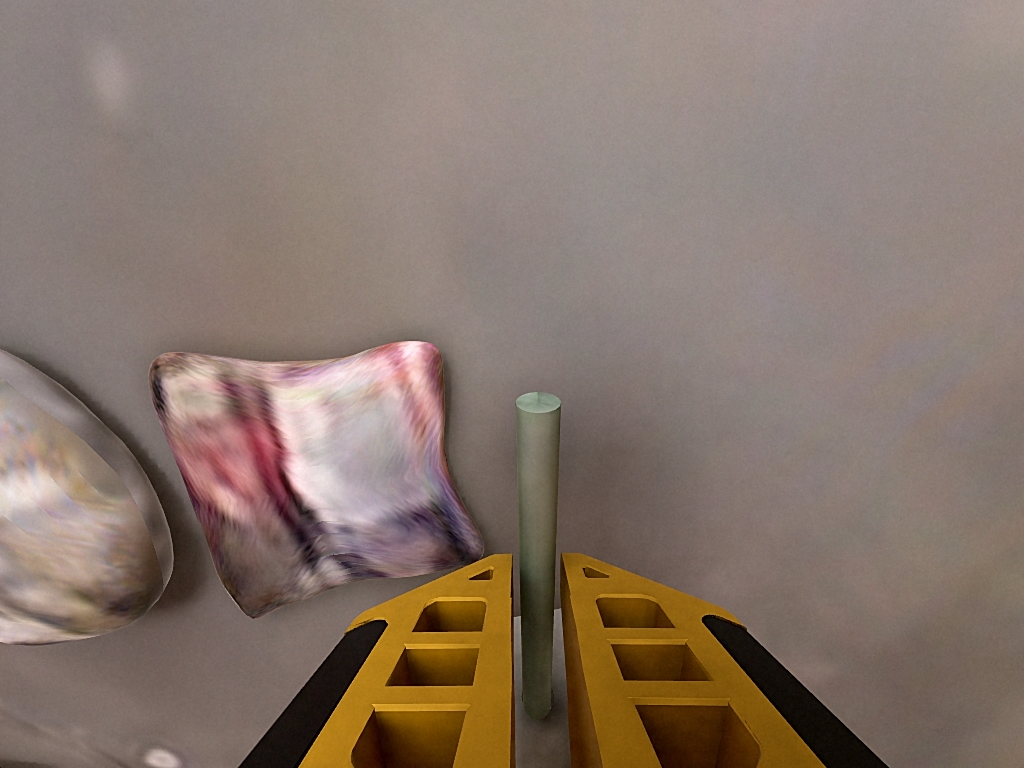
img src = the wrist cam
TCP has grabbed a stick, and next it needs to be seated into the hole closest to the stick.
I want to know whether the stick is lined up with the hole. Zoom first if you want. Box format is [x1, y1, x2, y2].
[450, 588, 630, 768]
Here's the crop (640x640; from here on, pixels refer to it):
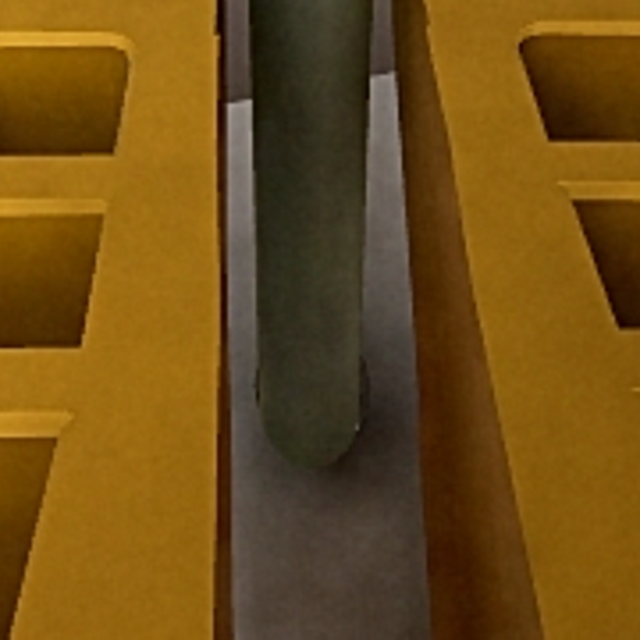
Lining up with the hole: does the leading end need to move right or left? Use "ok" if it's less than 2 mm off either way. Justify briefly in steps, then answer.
Leading end at [308, 407], hole at [312, 384]
Gap along the axis ≈ 3.4 mm
Pushed straight in, it lands at [309, 434]
Its miss has a component of 4.0 px left
Scale that way ≈ 12.21 px/mm
Offset = 4.0 / 12.21 = 0.3 mm
Answer: ok
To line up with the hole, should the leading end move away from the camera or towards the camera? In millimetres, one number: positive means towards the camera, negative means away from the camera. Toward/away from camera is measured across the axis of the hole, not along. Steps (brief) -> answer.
Leading end at [308, 407], hole at [312, 384]
Gap along the axis ≈ 3.4 mm
Pushed straight in, it lands at [309, 434]
Its miss has a component of 50.7 px towards the camera
Scale that way ≈ 13.79 px/mm
Offset = 50.7 / 13.79 = 3.7 mm
Answer: -3.7
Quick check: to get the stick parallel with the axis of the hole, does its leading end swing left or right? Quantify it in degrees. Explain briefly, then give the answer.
Leading end at [308, 407]
30 mm back along its center line: [309, 173]
If it were straight, that would be at [303, 132]
The difference has a component of 5.6 px right
At about 14.01 px/mm, that's 5.6 / 14.01 = 0.4 mm
Its rear end leans asin(0.4 / 30) = 1° that way, so its leading end points left
Answer: right, 1°
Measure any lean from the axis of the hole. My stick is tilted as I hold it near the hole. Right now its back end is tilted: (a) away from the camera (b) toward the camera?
b
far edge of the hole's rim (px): [311, 321]
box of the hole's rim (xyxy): [254, 322, 370, 451]
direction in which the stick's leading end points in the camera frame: [0.03, 0.91, 0.42]
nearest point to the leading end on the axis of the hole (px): [311, 357]
